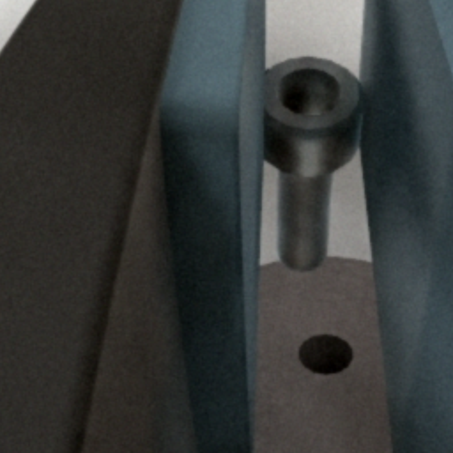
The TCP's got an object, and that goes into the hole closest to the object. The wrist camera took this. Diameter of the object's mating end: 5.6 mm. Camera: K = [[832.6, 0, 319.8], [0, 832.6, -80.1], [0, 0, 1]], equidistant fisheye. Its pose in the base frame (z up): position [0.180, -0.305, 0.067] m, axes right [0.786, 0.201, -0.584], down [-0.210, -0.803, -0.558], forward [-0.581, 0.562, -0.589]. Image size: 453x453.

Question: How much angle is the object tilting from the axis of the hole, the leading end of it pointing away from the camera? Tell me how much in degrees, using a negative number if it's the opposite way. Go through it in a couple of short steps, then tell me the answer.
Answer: If it were straight, the object would be seen about 47° from end-on
It's seen about 32° from end-on
Its back end leans 47 - 32 = 15° towards the camera, so its leading end points away from the camera
So: +15
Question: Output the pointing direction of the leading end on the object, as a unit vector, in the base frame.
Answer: [-0.54, -0.34, -0.77]
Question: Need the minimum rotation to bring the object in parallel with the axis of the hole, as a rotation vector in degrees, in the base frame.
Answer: [-11, -4, 9]
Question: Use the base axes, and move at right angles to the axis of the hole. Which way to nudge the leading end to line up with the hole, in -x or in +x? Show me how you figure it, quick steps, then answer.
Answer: Move right ≈ 3.0 mm, along [0.78, 0.17, -0.60]
Move away from the camera ≈ -2.6 mm, along [-0.46, 0.81, -0.37]
x: 3.0 × 0.78 + -2.6 × -0.46 = 3.5 mm
So: +x
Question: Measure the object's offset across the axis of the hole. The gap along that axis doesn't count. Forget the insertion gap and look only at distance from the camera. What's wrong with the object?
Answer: Too far from the camera.
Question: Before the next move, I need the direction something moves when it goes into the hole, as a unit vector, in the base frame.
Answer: [-0.42, -0.56, -0.71]
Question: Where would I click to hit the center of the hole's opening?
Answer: [325, 354]
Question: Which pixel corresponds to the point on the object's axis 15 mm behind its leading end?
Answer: [305, 169]
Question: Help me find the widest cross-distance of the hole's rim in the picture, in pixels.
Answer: 55
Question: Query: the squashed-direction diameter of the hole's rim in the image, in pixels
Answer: 40
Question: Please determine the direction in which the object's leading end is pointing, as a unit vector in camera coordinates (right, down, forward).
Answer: [-0.04, 0.82, 0.58]
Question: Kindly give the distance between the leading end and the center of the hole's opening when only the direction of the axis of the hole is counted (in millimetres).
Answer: 14.2
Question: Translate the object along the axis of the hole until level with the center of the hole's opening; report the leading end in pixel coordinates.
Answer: [300, 337]
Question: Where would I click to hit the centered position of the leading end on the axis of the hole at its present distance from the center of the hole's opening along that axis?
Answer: [329, 269]
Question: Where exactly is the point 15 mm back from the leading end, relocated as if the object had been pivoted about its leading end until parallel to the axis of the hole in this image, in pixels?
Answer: [303, 141]
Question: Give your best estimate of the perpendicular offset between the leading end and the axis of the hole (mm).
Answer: 4.0
